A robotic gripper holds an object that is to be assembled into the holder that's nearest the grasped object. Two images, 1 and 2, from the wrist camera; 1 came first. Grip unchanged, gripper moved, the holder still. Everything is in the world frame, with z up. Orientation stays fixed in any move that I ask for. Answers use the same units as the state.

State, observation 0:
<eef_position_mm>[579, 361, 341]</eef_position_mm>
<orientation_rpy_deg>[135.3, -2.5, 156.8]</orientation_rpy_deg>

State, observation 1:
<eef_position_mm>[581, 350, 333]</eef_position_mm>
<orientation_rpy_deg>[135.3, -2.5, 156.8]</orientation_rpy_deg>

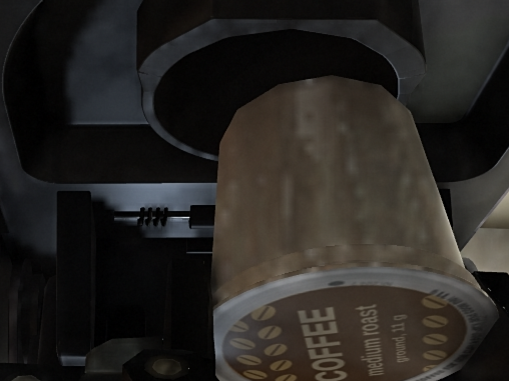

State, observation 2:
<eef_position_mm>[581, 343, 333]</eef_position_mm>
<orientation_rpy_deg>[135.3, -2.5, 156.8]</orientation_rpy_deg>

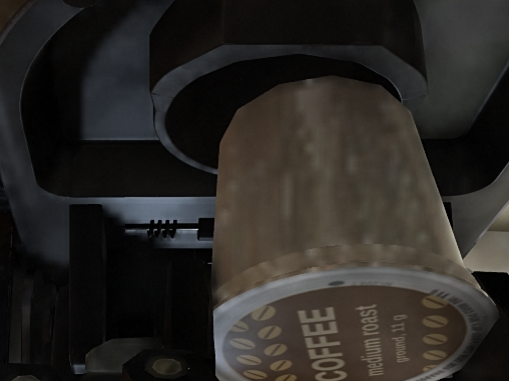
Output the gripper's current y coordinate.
343 mm
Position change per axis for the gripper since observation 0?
[2, -18, -8]
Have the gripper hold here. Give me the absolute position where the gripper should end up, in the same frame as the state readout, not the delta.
[581, 343, 333]
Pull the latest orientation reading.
[135.3, -2.5, 156.8]
